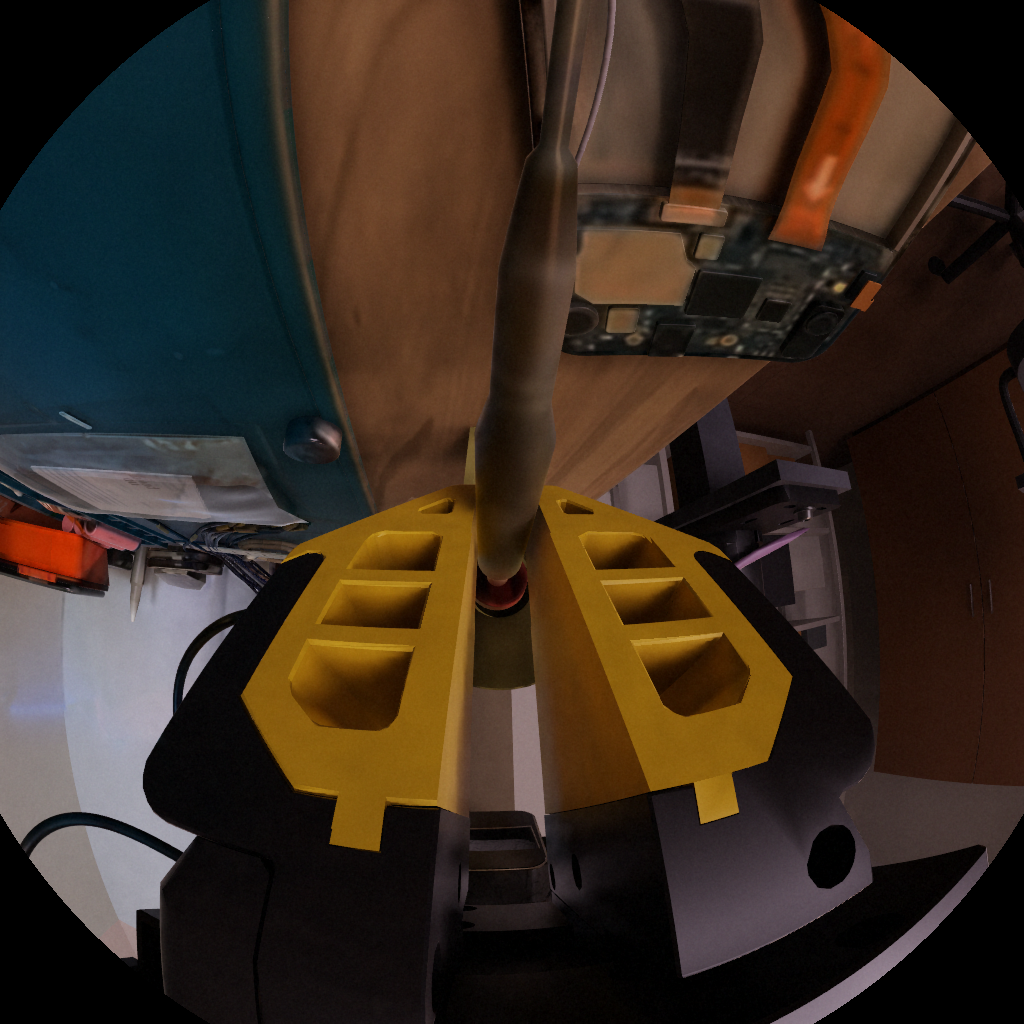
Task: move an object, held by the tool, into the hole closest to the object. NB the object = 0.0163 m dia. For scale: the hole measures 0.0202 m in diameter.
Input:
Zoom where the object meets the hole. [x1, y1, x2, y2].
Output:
[400, 480, 580, 660]
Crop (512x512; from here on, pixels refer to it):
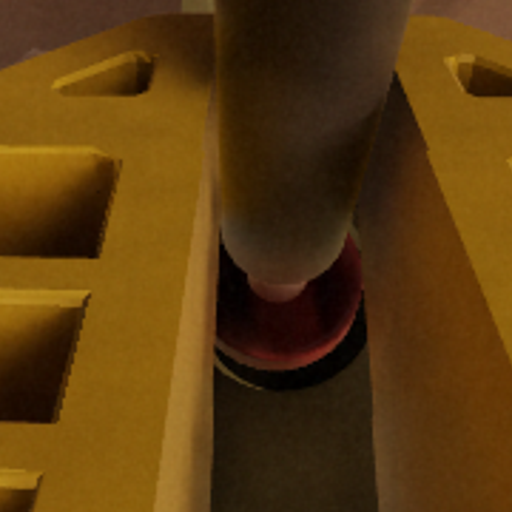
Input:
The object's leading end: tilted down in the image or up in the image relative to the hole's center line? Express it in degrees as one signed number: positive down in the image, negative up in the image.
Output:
10
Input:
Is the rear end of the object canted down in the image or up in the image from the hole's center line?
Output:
up
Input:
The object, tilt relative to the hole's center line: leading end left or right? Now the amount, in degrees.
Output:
5° left
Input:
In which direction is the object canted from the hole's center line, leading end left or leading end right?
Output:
left
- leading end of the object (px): (275, 291)
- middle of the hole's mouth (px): (281, 292)
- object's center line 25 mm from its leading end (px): (285, 208)
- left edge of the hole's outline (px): (183, 292)
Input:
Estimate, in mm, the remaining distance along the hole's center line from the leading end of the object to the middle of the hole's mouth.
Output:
Can't tell exactly when looking along the axis: probably 0 to 12 mm. A side view would help.
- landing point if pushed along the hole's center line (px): (277, 295)
